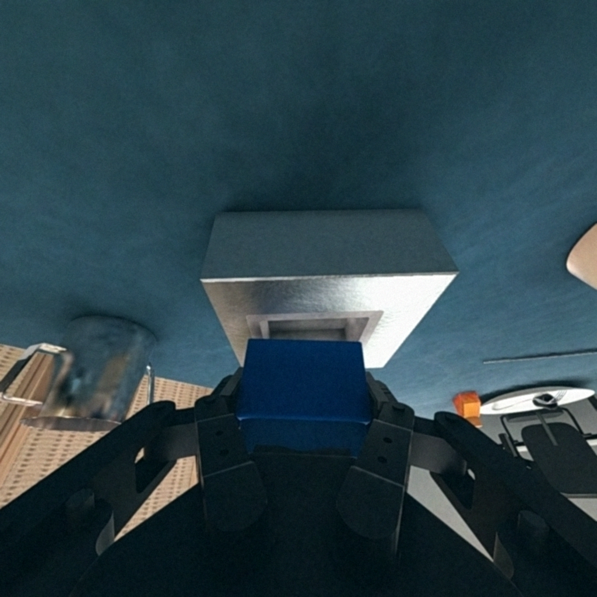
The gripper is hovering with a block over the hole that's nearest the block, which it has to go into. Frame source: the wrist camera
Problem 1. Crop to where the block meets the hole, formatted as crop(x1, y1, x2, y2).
crop(170, 260, 420, 510)
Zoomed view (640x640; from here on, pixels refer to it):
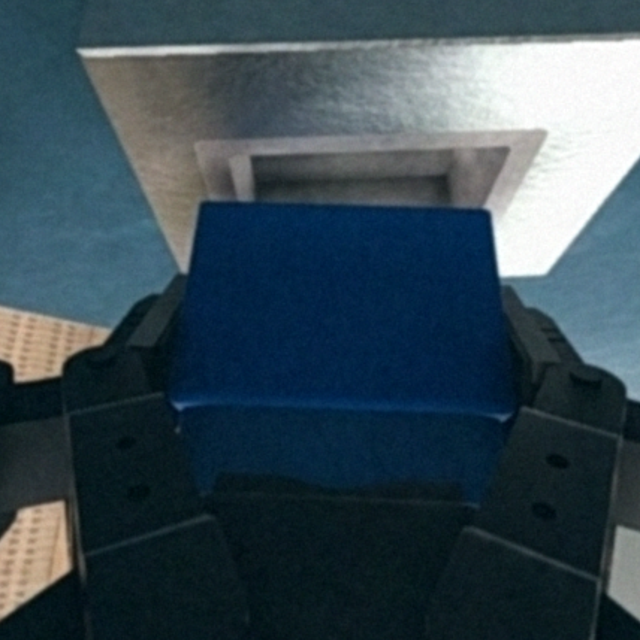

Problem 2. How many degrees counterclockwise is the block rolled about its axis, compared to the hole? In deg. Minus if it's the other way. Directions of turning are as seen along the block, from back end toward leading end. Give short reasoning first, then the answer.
Across its leading end, its midline runs from (219, 255) to (467, 262)
Matched to the hole, that would run from (218, 254) to (466, 263)
So it's rolled about 1° counterclockwise
Final answer: 1

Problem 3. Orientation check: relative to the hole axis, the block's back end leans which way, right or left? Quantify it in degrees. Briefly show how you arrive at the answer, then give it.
Leading end at (342, 259)
30 mm back along its center line: (339, 386)
If it were straight, that would be at (351, 385)
The difference has a component of 11.3 px left
At about 4.42 px/mm, that's 11.3 / 4.42 = 2.6 mm
Its back end leans asin(2.6 / 30) = 5° that way, so its leading end points right
Final answer: left, 5 degrees
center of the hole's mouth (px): (363, 214)
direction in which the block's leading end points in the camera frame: [0.03, -0.81, 0.58]
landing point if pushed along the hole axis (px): (339, 217)
